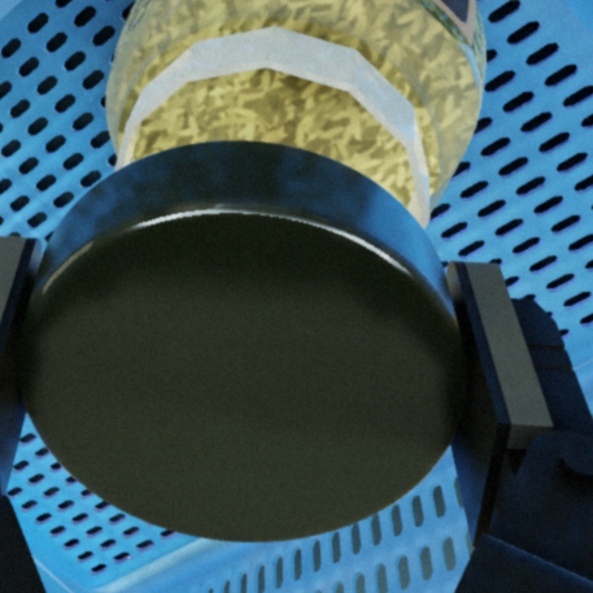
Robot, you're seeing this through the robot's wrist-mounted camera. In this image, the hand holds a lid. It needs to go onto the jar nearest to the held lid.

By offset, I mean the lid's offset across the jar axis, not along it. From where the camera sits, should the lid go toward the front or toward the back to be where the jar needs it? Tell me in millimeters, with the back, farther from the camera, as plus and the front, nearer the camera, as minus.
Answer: -1 mm
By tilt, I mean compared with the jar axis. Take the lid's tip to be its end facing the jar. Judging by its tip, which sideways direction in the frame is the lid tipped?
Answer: Left
